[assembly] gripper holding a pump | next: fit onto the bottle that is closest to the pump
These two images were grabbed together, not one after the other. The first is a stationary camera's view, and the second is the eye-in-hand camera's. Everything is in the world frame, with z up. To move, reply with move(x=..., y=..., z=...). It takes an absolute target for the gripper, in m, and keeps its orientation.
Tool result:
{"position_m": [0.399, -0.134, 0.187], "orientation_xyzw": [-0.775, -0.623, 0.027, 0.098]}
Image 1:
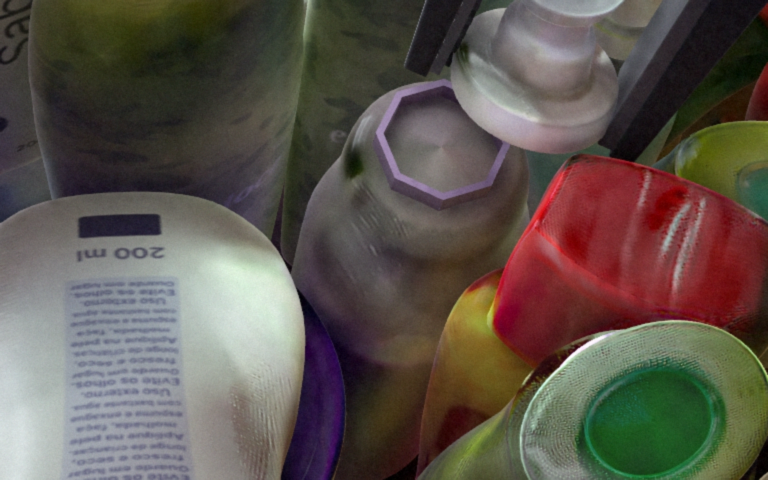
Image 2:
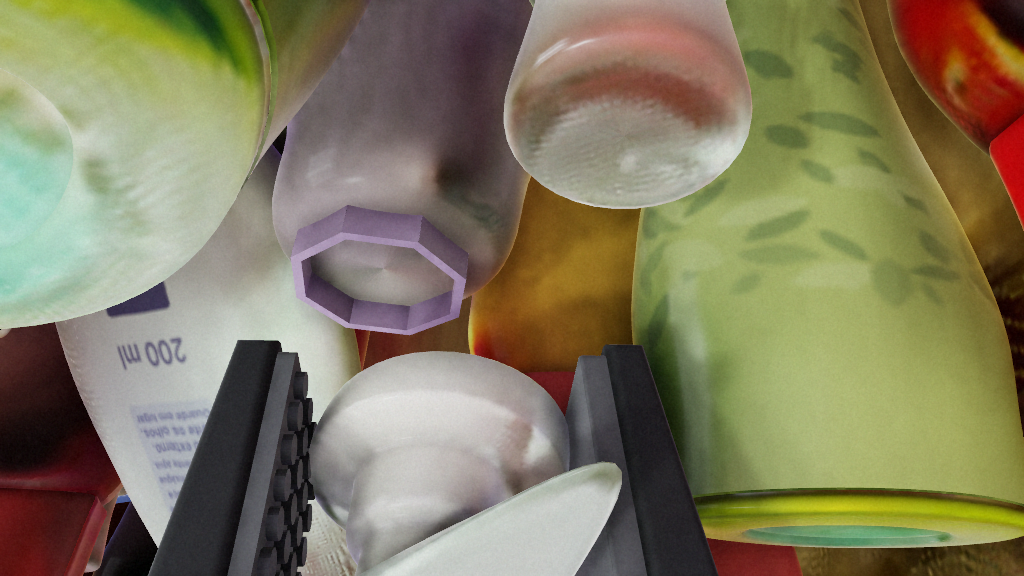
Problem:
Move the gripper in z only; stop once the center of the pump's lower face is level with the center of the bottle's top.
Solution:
move(x=0.399, y=-0.134, z=0.164)

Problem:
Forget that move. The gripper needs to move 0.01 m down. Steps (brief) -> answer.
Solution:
Now at [0.399, -0.134, 0.187]
Move by [0.000, 0.000, -0.010]
x: 0.399 + 0.000 = 0.399
y: -0.134 + 0.000 = -0.134
z: 0.187 - 0.010 = 0.177
Answer: move(x=0.399, y=-0.134, z=0.177)
